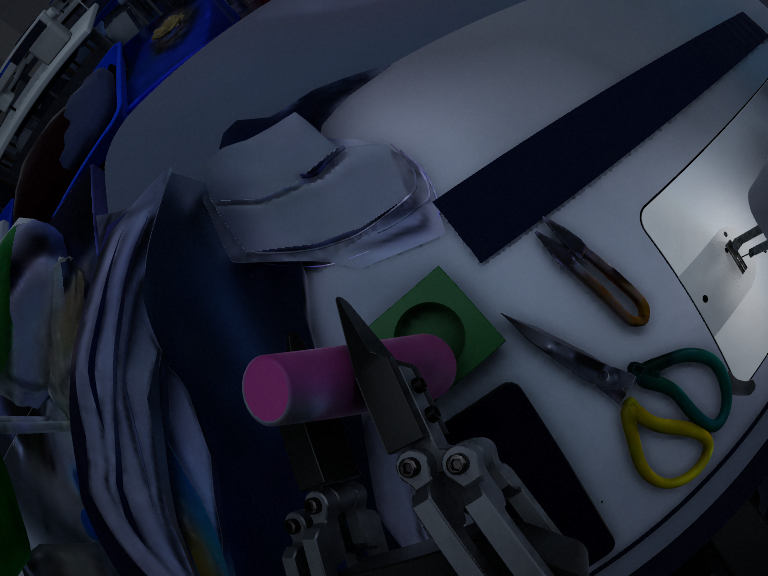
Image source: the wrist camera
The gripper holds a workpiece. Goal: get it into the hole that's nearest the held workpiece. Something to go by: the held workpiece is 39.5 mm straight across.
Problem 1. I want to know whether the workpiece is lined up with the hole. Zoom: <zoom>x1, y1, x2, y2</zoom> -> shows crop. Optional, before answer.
<zoom>240, 240, 510, 510</zoom>
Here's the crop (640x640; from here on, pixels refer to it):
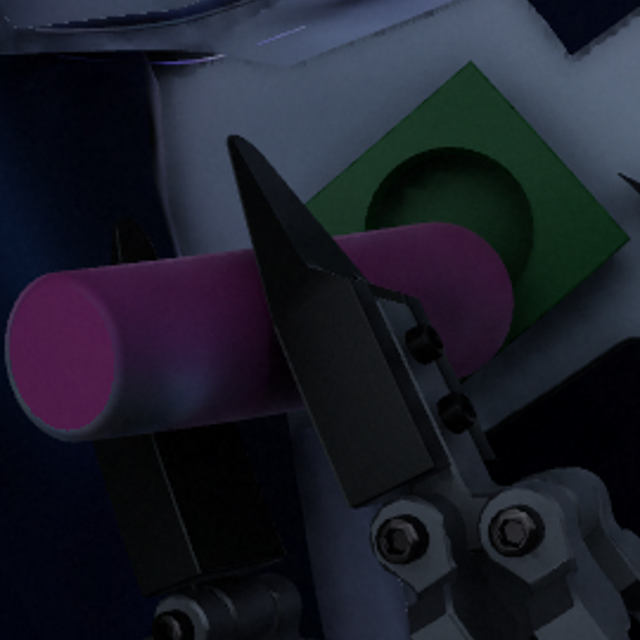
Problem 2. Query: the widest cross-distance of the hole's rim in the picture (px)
171 px
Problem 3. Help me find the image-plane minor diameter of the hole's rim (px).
168 px
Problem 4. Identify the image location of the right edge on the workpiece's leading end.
(513, 301)
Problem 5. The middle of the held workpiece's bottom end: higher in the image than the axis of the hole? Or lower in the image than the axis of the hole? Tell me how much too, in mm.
Lower, 17.9 mm
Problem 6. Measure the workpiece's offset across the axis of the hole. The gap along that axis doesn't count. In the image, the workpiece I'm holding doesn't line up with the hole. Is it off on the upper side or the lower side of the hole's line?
lower
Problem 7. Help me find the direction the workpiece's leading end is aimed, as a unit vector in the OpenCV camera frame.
[0.42, 0.15, 0.89]
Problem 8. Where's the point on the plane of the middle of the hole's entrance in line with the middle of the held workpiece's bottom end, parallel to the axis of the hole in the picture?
(438, 301)
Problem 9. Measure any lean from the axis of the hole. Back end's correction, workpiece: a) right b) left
a
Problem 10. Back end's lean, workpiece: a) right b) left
b
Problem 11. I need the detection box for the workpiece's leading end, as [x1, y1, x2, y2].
[360, 222, 513, 381]
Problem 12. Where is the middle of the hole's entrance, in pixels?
(448, 231)
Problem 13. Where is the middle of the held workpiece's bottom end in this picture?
(434, 302)
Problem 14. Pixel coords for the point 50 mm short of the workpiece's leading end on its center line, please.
(350, 317)
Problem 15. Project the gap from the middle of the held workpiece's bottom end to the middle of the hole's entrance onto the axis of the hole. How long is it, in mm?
Unclear when looking along the axis: about 3 to 26 mm. A look from the side would help.
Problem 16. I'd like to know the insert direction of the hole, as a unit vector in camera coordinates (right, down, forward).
[0.23, 0.20, 0.95]
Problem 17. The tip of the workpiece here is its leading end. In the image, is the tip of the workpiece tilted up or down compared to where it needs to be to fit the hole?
up
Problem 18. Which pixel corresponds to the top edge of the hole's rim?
(446, 146)
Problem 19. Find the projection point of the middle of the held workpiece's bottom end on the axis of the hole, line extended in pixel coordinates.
(445, 229)
